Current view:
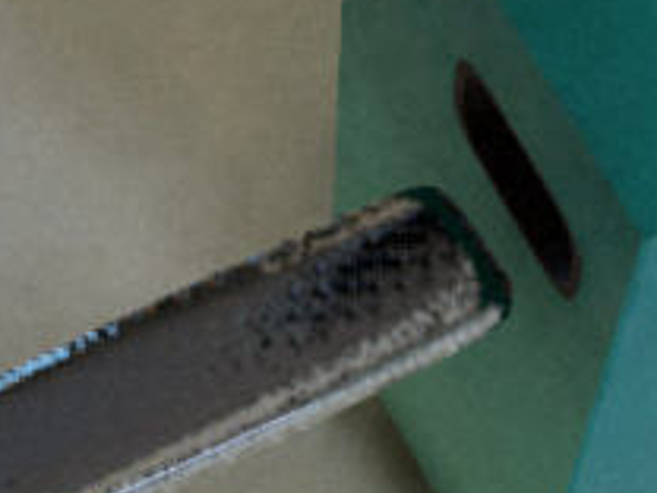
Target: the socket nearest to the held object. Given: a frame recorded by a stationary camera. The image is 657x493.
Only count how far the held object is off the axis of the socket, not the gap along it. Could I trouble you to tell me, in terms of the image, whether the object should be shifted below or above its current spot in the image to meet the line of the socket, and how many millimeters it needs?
Above, 4 mm

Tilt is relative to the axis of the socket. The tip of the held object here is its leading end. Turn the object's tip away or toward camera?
toward

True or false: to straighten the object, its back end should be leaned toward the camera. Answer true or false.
false

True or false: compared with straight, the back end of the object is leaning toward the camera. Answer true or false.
true

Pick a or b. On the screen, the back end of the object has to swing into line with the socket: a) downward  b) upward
b
